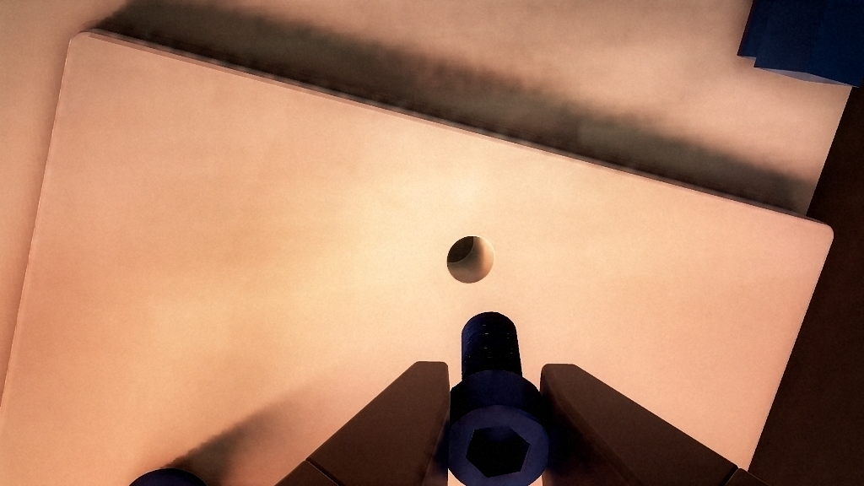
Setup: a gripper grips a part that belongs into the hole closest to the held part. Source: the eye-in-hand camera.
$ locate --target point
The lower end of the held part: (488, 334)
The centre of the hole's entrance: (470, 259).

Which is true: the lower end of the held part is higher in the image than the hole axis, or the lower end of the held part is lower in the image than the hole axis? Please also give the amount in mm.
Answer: 0.6 mm lower
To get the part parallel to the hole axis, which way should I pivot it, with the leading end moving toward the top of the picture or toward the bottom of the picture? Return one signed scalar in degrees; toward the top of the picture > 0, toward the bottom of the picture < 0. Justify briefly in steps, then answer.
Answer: Leading end at (488, 334)
20 mm back along its center line: (494, 411)
If it were straight, that would be at (535, 390)
The difference has a component of 19.3 px toward the bottom of the picture
At about 7.42 px/mm, that's 19.3 / 7.42 = 2.6 mm
Its rear end leans asin(2.6 / 20) = 7° that way, so its leading end points toward the top of the picture
=> -7
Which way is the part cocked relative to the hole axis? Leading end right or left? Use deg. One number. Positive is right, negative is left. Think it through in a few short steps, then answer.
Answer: Leading end at (488, 334)
20 mm back along its center line: (494, 411)
If it were straight, that would be at (535, 390)
The difference has a component of 38.7 px left
At about 7.72 px/mm, that's 38.7 / 7.72 = 5.0 mm
Its rear end leans asin(5.0 / 20) = 14° that way, so its leading end points right
=> 14
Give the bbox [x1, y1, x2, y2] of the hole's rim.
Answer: [447, 236, 493, 282]
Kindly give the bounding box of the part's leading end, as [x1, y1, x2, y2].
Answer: [461, 309, 516, 358]
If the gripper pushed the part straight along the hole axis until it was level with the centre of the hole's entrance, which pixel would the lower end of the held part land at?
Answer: (431, 265)
